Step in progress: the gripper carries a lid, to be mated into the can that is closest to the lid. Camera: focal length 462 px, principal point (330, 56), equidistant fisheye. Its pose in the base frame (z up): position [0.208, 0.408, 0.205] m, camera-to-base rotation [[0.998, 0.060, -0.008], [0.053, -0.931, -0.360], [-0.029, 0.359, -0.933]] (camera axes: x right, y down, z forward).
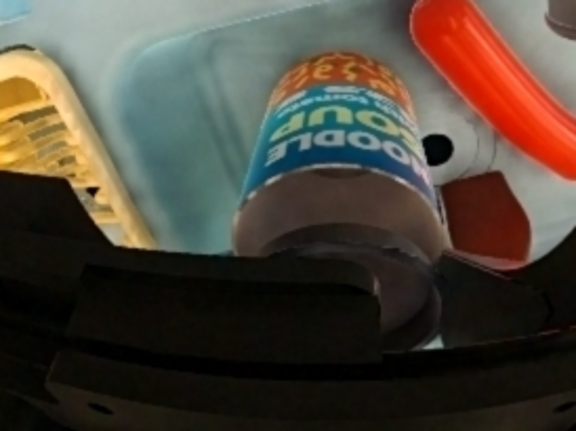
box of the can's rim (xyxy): [235, 166, 439, 311]
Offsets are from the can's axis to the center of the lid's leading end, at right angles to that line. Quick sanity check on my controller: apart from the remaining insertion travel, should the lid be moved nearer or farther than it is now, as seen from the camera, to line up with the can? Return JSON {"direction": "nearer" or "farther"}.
{"direction": "nearer"}
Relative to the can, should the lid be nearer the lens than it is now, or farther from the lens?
Nearer
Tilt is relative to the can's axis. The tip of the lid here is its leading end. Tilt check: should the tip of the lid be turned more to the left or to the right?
right
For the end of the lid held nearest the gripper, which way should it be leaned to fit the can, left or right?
left
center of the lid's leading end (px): (339, 290)
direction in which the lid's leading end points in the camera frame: [0.00, -0.37, 0.93]
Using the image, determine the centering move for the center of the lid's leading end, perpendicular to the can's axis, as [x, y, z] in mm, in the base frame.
[-1.7, 17.1, 0.0]
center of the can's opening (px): (337, 249)
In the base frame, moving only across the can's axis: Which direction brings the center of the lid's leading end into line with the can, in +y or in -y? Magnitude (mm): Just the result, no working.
+y, 17.1 mm
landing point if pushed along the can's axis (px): (339, 287)
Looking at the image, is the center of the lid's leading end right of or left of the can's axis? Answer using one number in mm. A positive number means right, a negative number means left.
0.8
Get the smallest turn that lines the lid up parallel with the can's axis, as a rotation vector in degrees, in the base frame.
[-1, -2, 0]
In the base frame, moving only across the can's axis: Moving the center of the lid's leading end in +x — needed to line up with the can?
no
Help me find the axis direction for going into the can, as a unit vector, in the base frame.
[0.00, 0.00, -1.00]
